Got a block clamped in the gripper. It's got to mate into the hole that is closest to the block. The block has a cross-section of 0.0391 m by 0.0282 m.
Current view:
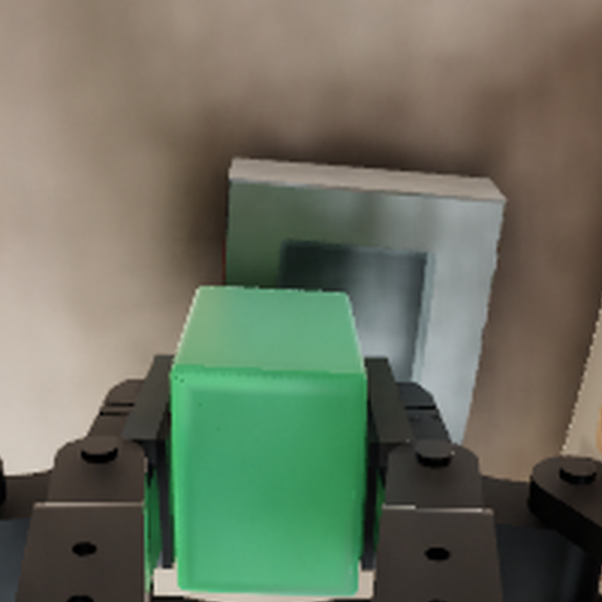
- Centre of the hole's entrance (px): [350, 344]
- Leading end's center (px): [272, 385]
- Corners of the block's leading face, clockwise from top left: [196, 283], [352, 287], [342, 477], [198, 473]
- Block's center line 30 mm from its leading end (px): [270, 462]
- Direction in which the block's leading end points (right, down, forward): [-0.02, -0.21, 0.98]
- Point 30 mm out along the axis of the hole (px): [362, 428]
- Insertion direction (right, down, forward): [-0.01, -0.30, 0.95]
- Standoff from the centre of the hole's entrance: 4.6 mm
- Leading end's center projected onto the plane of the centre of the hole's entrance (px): [273, 373]
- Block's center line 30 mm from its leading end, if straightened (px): [268, 477]
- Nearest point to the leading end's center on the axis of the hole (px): [352, 355]

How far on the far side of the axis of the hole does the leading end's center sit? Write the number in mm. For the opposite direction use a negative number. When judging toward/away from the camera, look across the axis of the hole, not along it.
+5.5

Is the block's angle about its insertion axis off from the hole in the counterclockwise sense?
Yes.

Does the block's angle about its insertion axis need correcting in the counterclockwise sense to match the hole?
No.

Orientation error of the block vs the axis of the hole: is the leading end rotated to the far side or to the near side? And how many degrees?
Far side, 5°

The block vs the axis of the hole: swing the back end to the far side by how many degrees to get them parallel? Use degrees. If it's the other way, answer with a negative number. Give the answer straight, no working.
+5

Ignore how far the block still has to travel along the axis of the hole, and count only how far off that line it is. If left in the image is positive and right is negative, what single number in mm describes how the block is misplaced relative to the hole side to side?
+15.0 mm

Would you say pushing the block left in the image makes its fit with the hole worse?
Yes
